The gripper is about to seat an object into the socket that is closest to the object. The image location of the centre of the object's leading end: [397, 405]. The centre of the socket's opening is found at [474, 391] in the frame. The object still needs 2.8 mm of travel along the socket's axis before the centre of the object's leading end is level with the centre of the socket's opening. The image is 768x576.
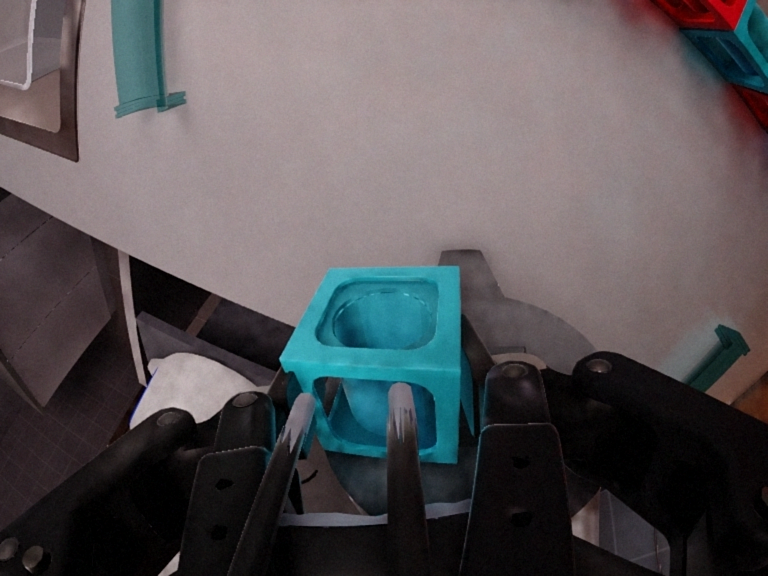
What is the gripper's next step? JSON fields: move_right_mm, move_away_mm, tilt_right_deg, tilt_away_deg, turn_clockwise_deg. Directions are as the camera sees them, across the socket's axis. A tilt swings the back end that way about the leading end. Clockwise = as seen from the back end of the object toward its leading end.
{"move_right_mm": 28.6, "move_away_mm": 7.0, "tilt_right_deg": 1, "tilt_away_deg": -4, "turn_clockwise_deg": -3}
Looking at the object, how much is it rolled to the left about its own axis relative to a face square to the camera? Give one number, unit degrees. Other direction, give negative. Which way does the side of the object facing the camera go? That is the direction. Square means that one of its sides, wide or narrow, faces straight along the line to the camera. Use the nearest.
17
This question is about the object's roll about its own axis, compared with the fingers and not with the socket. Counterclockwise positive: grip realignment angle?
+12°
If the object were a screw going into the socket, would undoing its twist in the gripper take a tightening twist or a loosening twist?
It would take a loosening twist of 12 degrees.
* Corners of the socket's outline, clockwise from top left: [416, 346], [524, 343], [543, 444], [409, 448]
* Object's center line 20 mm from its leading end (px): [390, 368]
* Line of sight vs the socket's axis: 35 degrees
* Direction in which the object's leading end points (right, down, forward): [0.14, 0.83, 0.54]
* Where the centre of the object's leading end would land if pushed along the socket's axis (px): [398, 409]
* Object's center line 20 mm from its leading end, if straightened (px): [391, 371]
